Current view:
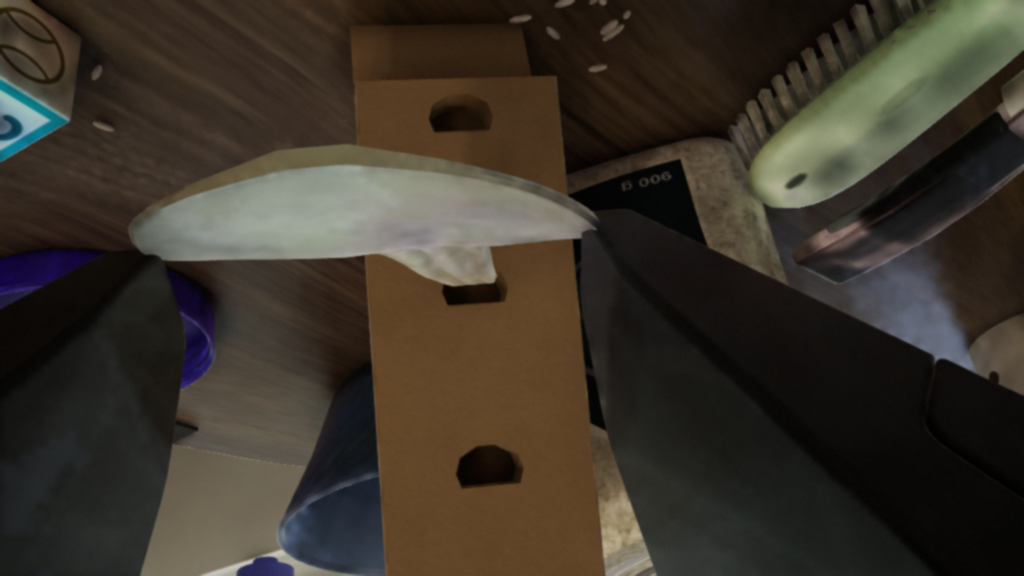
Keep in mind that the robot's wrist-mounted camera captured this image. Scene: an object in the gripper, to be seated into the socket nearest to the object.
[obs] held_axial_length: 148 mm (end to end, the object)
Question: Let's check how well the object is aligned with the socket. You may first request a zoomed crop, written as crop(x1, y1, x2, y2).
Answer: crop(400, 210, 530, 340)
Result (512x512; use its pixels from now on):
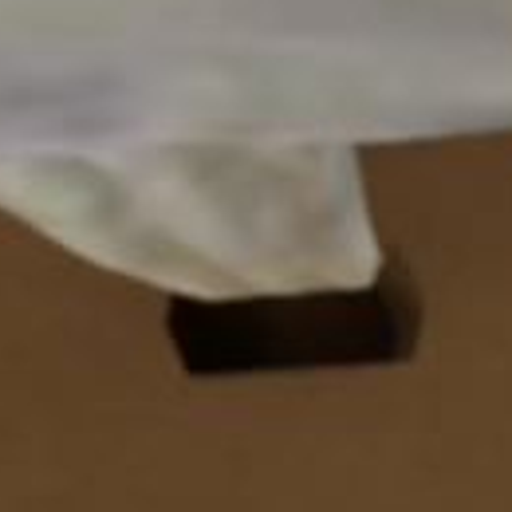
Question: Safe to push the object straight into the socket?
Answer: Not yet. Tilt the object's rear end 10.2° right and 7.2° up in the image, pivoting on its leading end. Move the object 1.6 mm right. Then slide it straight in.
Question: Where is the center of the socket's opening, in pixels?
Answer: (294,292)
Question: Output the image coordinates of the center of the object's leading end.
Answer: (289,263)
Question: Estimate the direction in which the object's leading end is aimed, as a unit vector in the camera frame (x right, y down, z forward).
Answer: [0.03, 0.04, 1.00]
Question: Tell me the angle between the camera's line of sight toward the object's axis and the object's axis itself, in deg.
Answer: 4.8°
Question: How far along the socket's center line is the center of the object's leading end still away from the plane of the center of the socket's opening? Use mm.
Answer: Can't tell exactly from nearly end-on: probably 0 to 21 mm. A side view would settle it.
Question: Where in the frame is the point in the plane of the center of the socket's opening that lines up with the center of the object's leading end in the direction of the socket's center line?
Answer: (266,299)
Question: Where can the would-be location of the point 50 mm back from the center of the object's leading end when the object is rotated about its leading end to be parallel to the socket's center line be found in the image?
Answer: (422,60)
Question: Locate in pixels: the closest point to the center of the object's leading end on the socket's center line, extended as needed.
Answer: (319,255)
